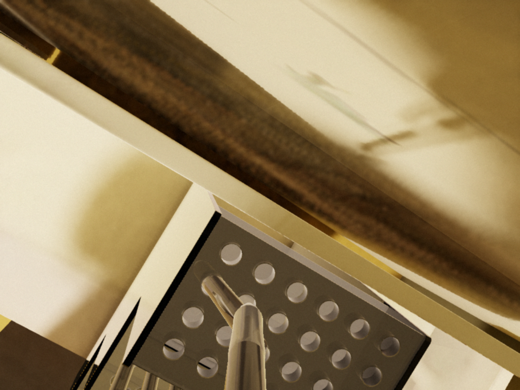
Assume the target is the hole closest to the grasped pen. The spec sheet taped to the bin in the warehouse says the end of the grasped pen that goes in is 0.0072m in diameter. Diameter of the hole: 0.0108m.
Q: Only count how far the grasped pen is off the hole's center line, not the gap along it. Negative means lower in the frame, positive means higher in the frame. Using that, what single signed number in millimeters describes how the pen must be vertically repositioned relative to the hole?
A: +6.7 mm
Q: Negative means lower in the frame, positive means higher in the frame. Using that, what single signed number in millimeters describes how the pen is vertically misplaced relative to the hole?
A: -6.7 mm
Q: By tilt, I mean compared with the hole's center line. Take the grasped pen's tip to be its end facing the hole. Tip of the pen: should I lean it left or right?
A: Left.
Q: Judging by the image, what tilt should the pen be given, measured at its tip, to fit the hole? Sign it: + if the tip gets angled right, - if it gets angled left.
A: -8°
